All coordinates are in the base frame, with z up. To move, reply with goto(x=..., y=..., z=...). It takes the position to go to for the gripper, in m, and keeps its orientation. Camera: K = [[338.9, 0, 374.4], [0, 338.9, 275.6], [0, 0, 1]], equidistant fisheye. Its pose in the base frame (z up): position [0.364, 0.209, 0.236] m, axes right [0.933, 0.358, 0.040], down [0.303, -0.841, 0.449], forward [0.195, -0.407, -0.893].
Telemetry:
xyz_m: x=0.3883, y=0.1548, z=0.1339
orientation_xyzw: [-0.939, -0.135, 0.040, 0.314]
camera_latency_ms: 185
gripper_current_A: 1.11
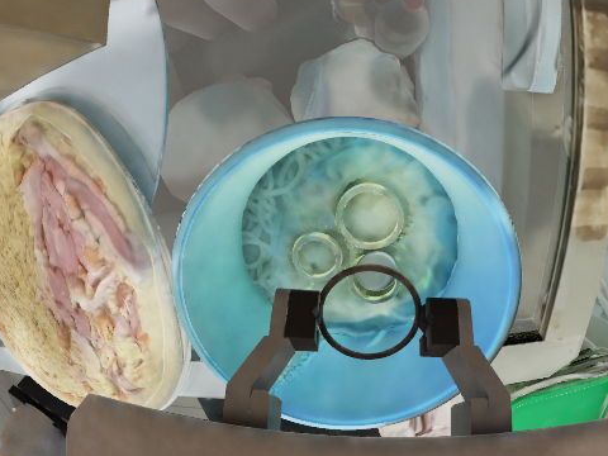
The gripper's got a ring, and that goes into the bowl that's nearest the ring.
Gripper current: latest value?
1.11 A
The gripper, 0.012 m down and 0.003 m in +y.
goto(x=0.3883, y=0.1578, z=0.1219)
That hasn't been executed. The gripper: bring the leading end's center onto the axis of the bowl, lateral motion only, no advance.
goto(x=0.3831, y=0.1375, z=0.1339)
